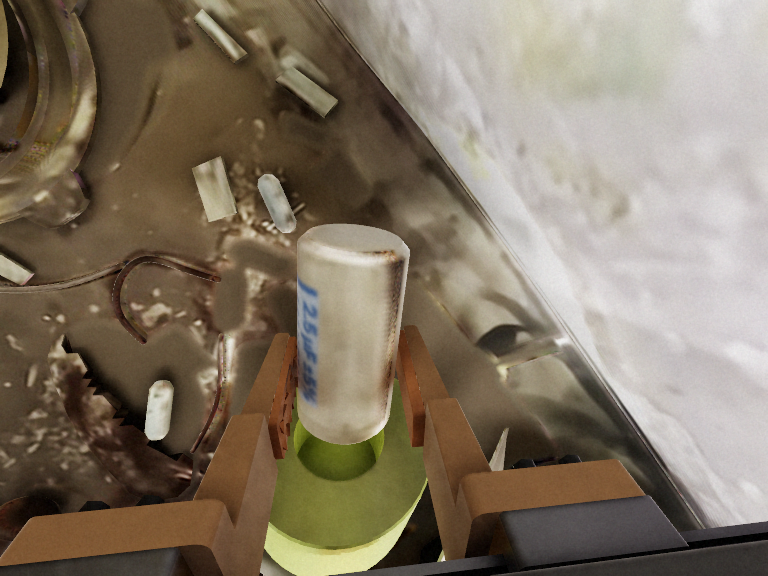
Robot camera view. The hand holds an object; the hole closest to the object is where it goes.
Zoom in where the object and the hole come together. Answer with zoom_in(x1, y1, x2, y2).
zoom_in(80, 150, 480, 550)
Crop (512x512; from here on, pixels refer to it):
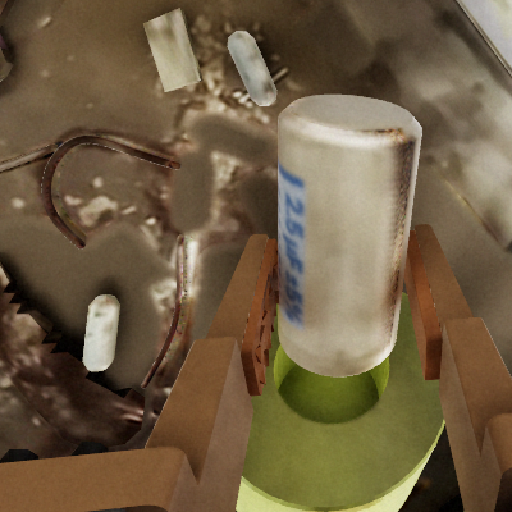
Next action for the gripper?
Tilt the object's back end 14.5° to the near side, pivoting on its leading end. Then push it straight in.
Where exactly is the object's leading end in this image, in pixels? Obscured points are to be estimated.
[338, 331]
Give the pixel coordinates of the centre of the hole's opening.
[332, 363]
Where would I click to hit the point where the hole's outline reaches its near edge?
[325, 424]
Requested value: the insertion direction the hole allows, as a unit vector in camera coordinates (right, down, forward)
[-0.14, 0.77, 0.62]
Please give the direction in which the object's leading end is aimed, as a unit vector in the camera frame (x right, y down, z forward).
[-0.12, 0.90, 0.41]
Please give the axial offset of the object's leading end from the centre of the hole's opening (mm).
16.3 mm
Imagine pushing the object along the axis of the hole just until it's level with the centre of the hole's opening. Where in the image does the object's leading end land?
[334, 363]
